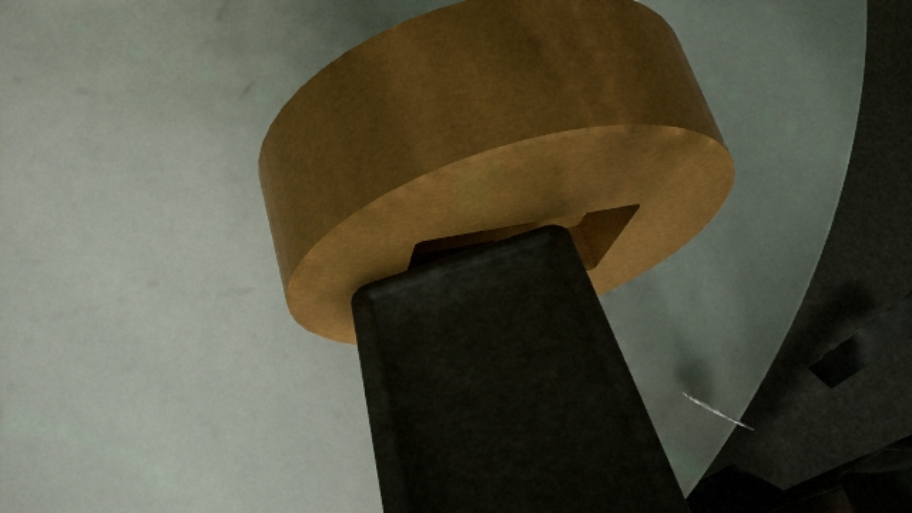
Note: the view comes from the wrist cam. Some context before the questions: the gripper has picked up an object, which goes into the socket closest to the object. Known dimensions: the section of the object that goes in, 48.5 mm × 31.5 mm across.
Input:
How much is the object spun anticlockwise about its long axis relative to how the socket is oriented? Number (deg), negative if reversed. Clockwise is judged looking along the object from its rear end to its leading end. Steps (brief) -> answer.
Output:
Across its leading end, its midline runs from (376, 330) to (568, 268)
Matched to the socket, that would run from (371, 307) to (568, 292)
So it's rolled about 19° anticlockwise
=> +19

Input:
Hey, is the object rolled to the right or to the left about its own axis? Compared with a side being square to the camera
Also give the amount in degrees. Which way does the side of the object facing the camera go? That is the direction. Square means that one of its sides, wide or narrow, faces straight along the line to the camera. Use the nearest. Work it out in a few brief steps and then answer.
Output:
Across its leading end, its midline runs from (376, 330) to (568, 268)
Square to the camera, that would run from (375, 327) to (569, 271)
So it's rolled about 2° to the left
=> left, 2 degrees

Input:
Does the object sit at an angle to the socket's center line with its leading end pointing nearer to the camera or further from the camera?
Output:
further
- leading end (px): (472, 299)
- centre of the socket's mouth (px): (514, 257)
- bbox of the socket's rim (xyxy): [395, 203, 642, 307]
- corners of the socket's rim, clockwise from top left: (415, 242), (642, 203), (594, 269), (395, 307)
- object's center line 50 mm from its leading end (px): (527, 488)
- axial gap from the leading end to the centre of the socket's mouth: 6.9 mm
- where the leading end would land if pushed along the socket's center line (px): (463, 272)
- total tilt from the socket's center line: 24 degrees
